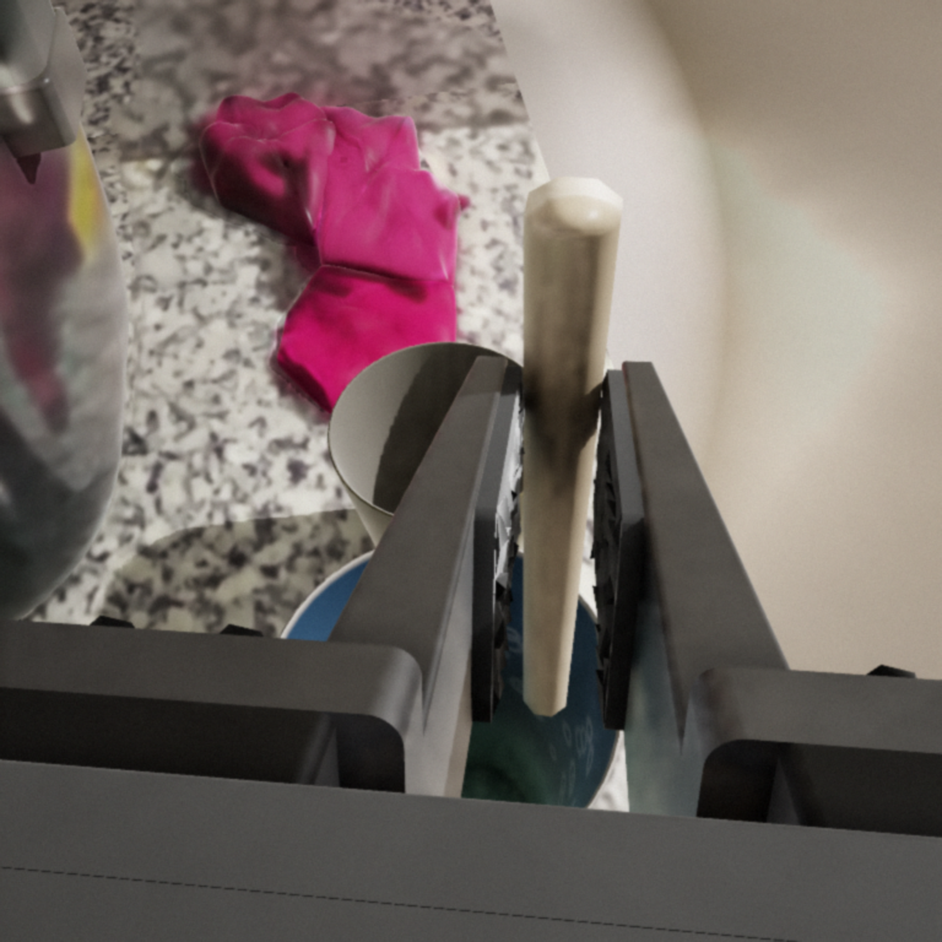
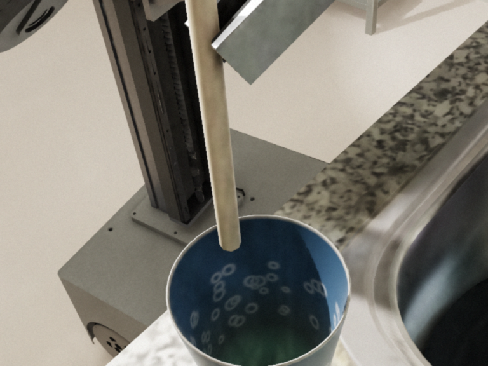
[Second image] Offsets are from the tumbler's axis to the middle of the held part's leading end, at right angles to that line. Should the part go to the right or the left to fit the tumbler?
It should go to the right.
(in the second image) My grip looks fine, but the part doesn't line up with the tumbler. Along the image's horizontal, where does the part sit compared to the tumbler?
To the left of it.
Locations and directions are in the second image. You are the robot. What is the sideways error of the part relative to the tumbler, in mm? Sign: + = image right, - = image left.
-10.6 mm
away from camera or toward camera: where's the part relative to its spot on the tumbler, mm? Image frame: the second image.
away from camera, 23.3 mm
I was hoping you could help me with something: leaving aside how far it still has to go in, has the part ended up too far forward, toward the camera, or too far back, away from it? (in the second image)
back
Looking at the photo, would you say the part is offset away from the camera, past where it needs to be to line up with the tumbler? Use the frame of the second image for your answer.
Yes
